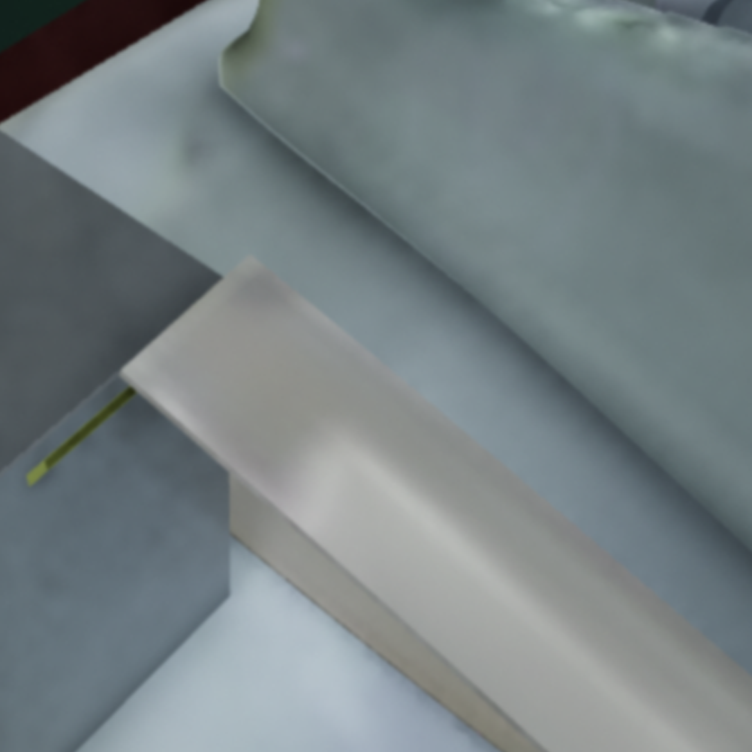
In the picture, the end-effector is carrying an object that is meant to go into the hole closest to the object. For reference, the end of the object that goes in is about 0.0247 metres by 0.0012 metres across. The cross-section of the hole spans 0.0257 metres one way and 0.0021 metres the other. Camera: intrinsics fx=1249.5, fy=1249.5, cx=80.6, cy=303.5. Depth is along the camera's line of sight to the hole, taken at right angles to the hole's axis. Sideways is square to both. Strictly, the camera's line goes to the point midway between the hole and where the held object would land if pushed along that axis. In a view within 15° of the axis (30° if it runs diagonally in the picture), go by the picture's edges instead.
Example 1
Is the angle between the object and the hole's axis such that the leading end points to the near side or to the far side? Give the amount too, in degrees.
Near side, 11°

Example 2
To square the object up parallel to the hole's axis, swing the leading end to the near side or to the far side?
Far side

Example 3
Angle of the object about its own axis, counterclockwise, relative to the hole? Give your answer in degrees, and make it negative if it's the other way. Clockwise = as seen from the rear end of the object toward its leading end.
-6

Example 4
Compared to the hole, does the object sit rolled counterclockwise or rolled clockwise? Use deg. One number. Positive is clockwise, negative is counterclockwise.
+6

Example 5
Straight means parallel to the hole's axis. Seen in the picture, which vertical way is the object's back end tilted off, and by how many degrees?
Down, 5°

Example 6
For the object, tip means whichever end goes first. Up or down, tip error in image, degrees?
Up 5°
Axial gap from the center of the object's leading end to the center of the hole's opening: 2.5 mm

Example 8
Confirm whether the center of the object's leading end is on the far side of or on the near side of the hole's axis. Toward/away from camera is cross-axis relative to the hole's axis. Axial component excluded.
Near side
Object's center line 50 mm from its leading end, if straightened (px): [555, 566]
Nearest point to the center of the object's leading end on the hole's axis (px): [134, 411]
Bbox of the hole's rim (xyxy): [44, 334, 190, 470]
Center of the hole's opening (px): [120, 400]
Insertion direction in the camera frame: [-0.69, -0.51, 0.51]
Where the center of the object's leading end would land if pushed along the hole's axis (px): [168, 298]

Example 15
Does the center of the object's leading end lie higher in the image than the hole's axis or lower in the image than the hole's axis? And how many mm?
Higher, 13.5 mm

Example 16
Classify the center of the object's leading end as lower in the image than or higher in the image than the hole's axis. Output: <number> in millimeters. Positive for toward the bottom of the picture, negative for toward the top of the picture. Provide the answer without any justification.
-13.5
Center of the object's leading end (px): [183, 309]
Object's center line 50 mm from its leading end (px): [530, 602]
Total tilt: 12°
